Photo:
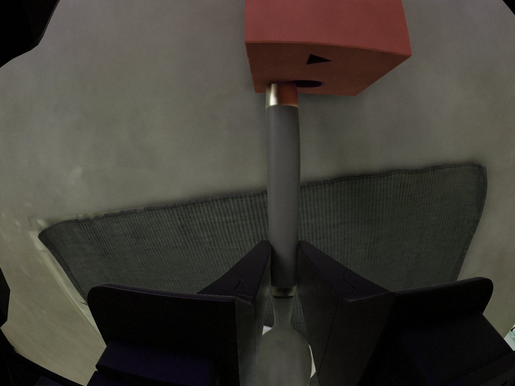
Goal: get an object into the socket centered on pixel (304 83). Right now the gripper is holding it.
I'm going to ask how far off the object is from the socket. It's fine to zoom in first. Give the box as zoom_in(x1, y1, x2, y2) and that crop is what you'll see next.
zoom_in(200, 60, 350, 210)
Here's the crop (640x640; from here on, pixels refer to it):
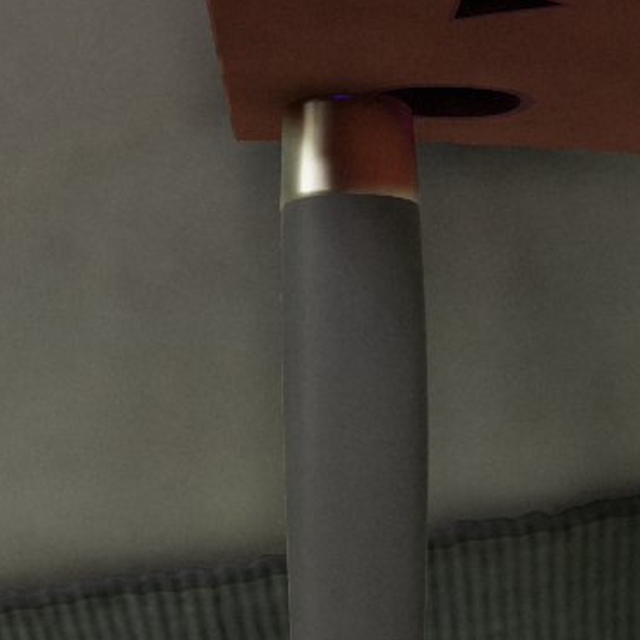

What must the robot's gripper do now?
Tilt the object's rear end 10.4 deg farther from the camera, pivoting on its leading end. Move the object 11.0 mm right. Then push it straight in.
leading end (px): [347, 108]
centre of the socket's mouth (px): [446, 102]
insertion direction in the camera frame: [0.00, -0.99, -0.12]

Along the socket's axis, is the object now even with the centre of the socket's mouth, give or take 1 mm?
yes
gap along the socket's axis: 0.7 mm
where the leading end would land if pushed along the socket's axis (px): [347, 102]
